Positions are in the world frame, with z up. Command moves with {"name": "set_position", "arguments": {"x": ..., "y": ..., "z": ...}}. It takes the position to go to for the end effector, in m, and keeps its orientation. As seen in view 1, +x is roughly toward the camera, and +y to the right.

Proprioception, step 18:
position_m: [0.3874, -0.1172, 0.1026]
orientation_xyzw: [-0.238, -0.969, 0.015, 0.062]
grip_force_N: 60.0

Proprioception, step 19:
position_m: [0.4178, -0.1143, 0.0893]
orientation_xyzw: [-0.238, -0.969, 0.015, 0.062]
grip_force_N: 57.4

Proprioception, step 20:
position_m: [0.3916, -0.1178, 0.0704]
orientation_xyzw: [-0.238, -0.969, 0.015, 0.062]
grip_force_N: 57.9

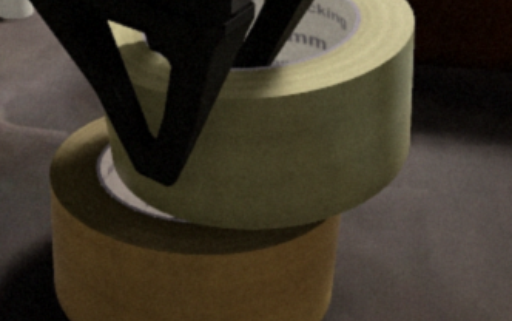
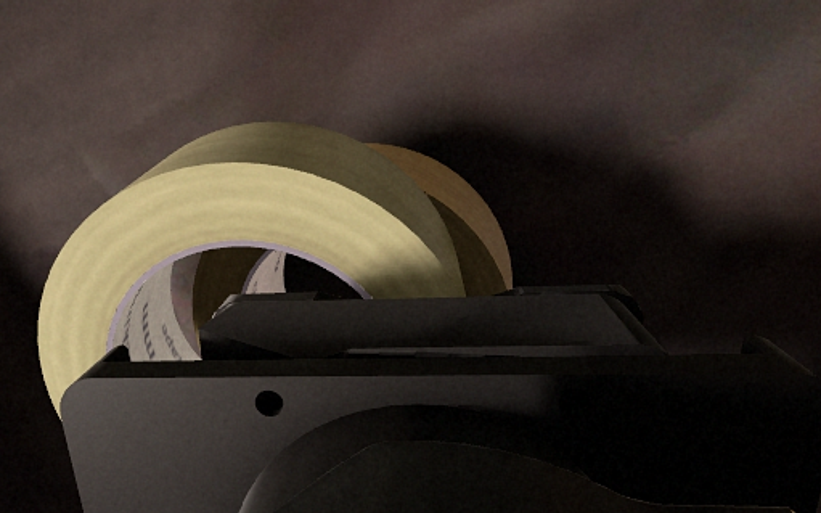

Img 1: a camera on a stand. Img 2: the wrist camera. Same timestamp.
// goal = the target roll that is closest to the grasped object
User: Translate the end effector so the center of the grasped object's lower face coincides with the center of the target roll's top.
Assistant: {"name": "set_position", "arguments": {"x": 0.3978, "y": -0.1399, "z": 0.0576}}

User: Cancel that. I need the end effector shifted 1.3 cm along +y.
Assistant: {"name": "set_position", "arguments": {"x": 0.3916, "y": -0.1048, "z": 0.0704}}
